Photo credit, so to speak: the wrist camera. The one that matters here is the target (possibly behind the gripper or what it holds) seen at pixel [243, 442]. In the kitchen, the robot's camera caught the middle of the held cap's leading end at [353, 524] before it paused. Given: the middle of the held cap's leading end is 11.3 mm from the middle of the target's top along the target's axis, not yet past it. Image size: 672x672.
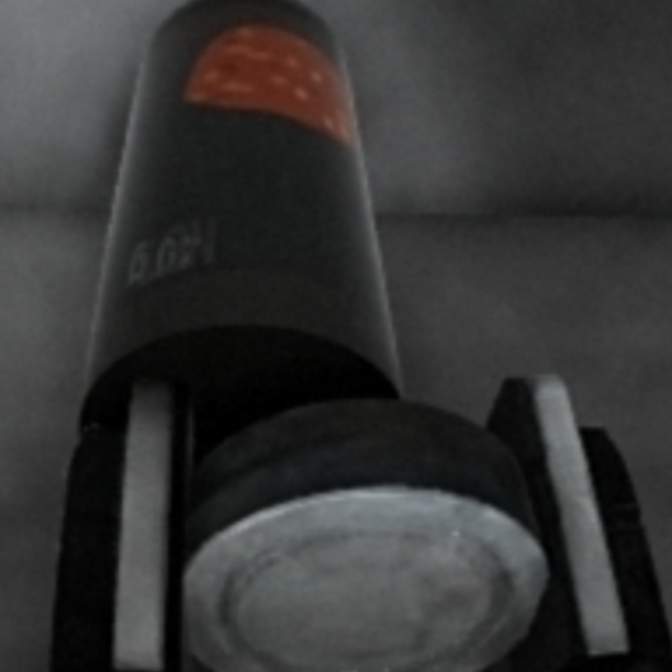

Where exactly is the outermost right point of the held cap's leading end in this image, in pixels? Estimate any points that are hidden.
[524, 510]

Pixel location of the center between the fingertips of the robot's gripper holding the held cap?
[344, 403]

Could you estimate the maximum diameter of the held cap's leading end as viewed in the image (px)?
348 px

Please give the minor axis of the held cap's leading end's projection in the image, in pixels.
218 px

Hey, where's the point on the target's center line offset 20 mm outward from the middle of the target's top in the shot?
[246, 585]

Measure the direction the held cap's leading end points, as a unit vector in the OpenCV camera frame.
[-0.09, -0.53, 0.84]

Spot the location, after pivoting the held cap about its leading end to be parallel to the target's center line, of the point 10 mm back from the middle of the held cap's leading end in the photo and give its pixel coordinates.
[362, 598]

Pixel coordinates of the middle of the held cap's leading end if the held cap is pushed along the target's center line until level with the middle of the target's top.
[345, 448]

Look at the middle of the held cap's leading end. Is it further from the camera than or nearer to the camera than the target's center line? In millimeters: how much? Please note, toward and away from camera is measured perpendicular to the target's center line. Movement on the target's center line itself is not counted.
Further, 2.2 mm

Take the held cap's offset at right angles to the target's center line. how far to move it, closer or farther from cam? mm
closer, 2.2 mm

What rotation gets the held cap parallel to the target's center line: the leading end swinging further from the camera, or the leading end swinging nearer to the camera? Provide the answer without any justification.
Nearer

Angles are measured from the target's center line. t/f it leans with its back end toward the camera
true
